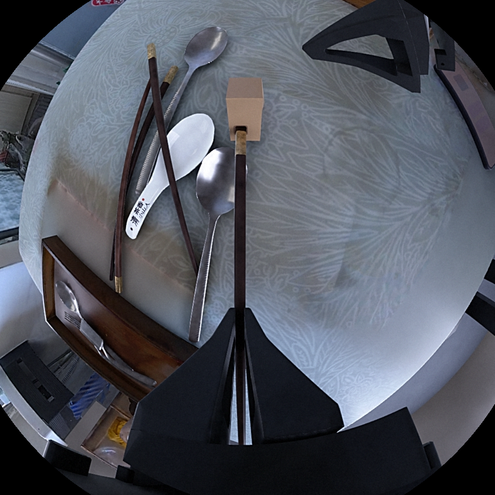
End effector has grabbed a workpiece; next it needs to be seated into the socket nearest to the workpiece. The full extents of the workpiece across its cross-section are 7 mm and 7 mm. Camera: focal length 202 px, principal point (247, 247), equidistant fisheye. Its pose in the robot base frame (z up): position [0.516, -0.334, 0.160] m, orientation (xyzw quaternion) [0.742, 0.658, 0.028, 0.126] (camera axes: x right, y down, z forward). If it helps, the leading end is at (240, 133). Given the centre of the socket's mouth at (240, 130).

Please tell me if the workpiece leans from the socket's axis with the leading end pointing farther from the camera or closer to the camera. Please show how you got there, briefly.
If it were straight, the workpiece would be seen about 45° from end-on
It's seen about 48° from end-on
Its tail end leans 48 - 45 = 3° farther from the camera, so its leading end points closer to the camera
So: Closer
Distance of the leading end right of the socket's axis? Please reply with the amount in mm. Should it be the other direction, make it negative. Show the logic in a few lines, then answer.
Leading end at (240, 133), socket at (240, 130)
Gap along the axis ≈ 2.7 mm
Pushed straight in, it lands at (240, 130)
Its miss has a component of 0.3 px right
Scale that way ≈ 1.41 px/mm
Offset = 0.3 / 1.41 = 0.2 mm
So: 0.2
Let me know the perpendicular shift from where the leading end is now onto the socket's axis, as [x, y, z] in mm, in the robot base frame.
[-0.1, -0.1, 0.3]
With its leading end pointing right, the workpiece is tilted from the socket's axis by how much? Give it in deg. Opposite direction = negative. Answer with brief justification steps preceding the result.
Leading end at (240, 133)
50 mm back along its center line: (240, 195)
If it were straight, that would be at (238, 193)
The difference has a component of 2.1 px right
At about 1.69 px/mm, that's 2.1 / 1.69 = 1.2 mm
Its tail end leans asin(1.2 / 50) = 1° that way, so its leading end points left
So: -1
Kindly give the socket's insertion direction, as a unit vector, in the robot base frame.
[-0.90, 0.08, -0.44]
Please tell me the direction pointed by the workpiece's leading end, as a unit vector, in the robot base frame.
[-0.92, 0.07, -0.38]
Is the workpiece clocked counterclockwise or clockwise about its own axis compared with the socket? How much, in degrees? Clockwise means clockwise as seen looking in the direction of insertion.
Can't tell exactly from this view: somewhere between 35 deg clockwise and 0 deg. I'd look again from closer, or from another side.
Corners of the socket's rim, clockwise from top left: (234, 126), (246, 126), (246, 134), (235, 134)
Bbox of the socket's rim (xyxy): [234, 126, 246, 134]
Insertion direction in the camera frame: [0.02, -0.97, 0.22]
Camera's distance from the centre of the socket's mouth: 15.2 cm
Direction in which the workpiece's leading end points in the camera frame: [0.00, -0.99, 0.16]
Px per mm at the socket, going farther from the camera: 1.0
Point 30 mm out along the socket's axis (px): (239, 162)
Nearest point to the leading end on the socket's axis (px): (240, 132)
